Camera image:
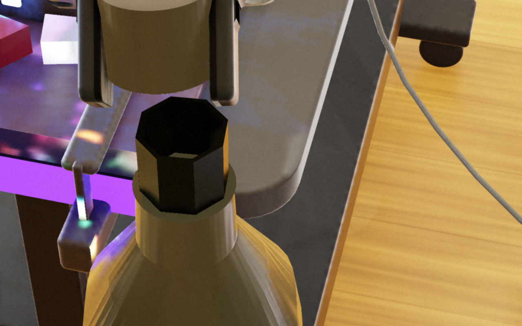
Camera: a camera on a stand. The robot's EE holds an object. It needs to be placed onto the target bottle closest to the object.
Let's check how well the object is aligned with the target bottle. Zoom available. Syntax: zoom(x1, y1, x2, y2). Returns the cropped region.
zoom(40, 0, 340, 300)
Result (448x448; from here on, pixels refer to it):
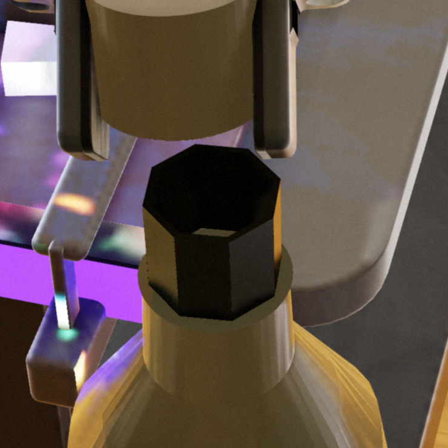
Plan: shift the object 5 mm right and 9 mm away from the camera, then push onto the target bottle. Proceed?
No. That move goes the wrong way. Tilt the object's top 14 degrees toward the camera, pivoting on its leading end. Move the object 5 mm right and 9 mm toward the camera. Then guide it straight on.
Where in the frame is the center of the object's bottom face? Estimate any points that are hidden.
(182, 98)
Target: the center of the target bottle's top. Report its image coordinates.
(212, 192)
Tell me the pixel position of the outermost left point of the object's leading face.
(96, 105)
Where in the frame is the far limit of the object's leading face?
(181, 57)
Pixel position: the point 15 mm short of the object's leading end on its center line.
(176, 27)
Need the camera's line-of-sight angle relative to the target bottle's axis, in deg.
44
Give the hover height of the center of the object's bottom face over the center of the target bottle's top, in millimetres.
16
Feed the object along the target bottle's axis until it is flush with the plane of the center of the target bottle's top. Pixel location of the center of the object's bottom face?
(186, 158)
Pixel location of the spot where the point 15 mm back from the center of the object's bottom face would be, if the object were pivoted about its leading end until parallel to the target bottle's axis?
(179, 38)
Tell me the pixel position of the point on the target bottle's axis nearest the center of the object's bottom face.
(209, 132)
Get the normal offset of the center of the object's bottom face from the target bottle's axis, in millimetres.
10
